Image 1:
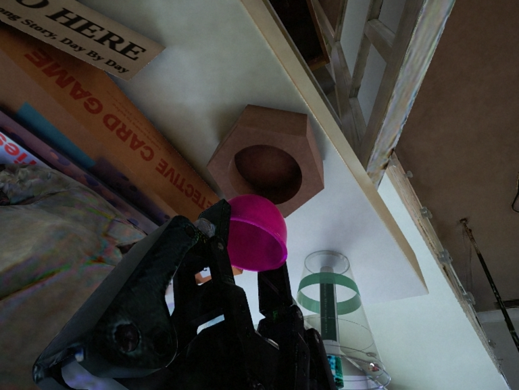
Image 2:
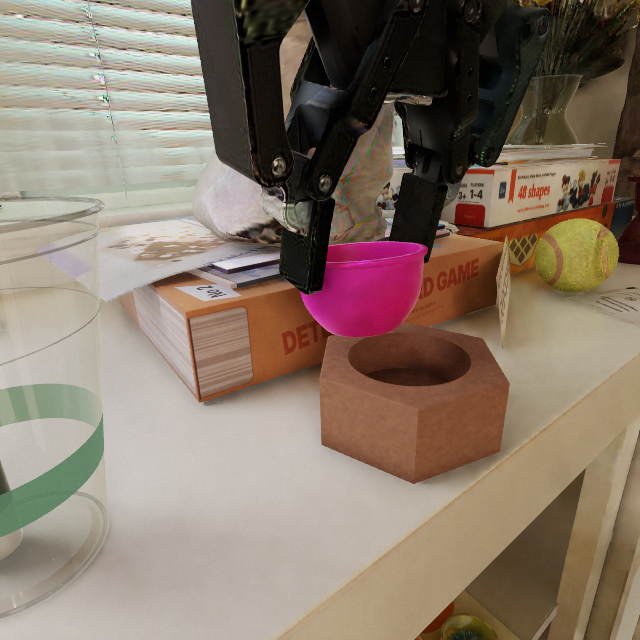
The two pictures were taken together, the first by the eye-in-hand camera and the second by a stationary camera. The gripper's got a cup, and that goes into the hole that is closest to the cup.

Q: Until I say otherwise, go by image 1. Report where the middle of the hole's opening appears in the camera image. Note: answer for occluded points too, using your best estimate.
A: (264, 177)
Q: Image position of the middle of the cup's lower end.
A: (256, 210)
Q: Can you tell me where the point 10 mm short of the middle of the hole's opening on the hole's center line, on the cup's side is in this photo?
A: (262, 186)
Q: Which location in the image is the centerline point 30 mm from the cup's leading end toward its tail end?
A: (245, 242)
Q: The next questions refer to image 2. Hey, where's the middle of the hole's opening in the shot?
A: (407, 356)
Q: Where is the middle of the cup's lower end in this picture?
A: (362, 325)
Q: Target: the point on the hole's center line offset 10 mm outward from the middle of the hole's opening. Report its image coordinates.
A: (408, 336)
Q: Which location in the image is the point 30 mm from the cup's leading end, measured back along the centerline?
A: (358, 261)
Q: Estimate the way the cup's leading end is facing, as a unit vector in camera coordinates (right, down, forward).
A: [0.08, 0.96, 0.28]
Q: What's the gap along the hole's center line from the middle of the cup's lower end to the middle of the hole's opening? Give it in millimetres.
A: 14.2 mm
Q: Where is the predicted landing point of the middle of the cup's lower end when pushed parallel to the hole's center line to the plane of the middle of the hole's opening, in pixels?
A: (362, 353)
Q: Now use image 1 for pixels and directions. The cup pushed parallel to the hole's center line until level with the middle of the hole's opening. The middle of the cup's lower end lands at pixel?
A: (259, 198)
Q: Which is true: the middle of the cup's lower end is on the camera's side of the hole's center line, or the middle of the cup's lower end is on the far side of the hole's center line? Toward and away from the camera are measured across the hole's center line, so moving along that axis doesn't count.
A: Far side
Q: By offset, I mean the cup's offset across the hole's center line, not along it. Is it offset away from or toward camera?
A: Away
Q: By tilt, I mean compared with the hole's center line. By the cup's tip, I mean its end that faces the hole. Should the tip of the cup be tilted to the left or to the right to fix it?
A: The tip should be tilted to the left.
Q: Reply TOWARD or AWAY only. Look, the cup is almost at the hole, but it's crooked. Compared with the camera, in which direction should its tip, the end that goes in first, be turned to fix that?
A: AWAY
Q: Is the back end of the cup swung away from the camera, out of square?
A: Yes
